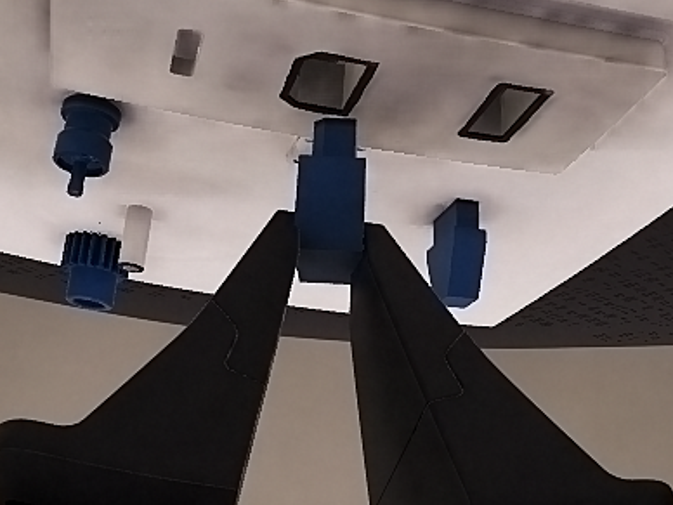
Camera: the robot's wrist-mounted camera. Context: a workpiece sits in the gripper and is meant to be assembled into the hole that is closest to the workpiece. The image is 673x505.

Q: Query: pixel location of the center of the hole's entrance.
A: (325, 84)
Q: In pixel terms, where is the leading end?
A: (336, 136)
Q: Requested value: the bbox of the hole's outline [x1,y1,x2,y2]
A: [284, 53, 369, 112]
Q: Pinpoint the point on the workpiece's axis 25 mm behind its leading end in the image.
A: (329, 259)
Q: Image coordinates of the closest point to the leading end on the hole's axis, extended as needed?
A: (322, 122)
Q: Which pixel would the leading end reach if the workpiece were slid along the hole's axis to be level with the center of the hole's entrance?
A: (338, 100)
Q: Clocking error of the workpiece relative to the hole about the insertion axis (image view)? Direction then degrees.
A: CCW 16 deg
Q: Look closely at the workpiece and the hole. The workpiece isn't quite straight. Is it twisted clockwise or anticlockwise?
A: anticlockwise
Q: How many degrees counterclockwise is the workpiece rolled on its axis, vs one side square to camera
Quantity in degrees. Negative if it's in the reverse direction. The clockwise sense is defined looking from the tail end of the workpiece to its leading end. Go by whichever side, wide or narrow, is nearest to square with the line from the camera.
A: 3
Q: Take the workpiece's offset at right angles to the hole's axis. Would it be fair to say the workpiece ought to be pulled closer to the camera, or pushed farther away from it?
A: pulled
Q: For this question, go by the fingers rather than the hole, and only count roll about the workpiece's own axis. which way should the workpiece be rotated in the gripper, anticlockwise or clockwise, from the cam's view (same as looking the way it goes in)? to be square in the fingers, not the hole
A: clockwise
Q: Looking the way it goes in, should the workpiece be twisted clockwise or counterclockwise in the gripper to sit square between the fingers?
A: It should be twisted clockwise in the gripper.
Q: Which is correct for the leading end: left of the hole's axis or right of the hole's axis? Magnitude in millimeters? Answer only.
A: right, 3 mm
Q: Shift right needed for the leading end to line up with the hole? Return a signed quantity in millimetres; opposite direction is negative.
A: -3
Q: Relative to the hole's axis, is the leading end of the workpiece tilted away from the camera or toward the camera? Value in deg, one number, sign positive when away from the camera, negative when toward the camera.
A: -1
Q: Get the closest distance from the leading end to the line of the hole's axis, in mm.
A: 6 mm
